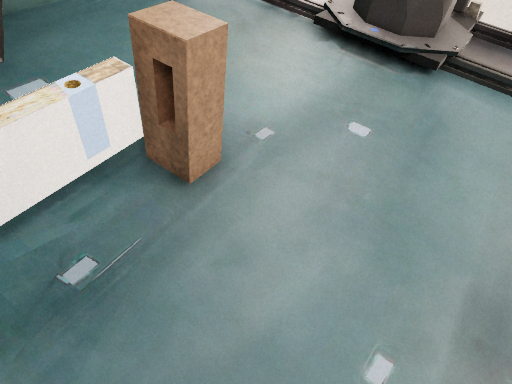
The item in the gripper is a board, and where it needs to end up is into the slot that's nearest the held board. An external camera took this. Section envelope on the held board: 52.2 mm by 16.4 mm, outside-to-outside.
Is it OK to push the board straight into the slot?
No. Shift the board 10 mm down in the image and 1 mm away from the camera. Then guide it straight in.
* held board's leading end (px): [129, 99]
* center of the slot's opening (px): [165, 98]
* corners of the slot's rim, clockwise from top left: [152, 57], [172, 67], [176, 135], [158, 125]
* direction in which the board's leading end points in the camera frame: [0.58, -0.56, 0.59]
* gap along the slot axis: 25 mm
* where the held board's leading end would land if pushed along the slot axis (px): [158, 84]
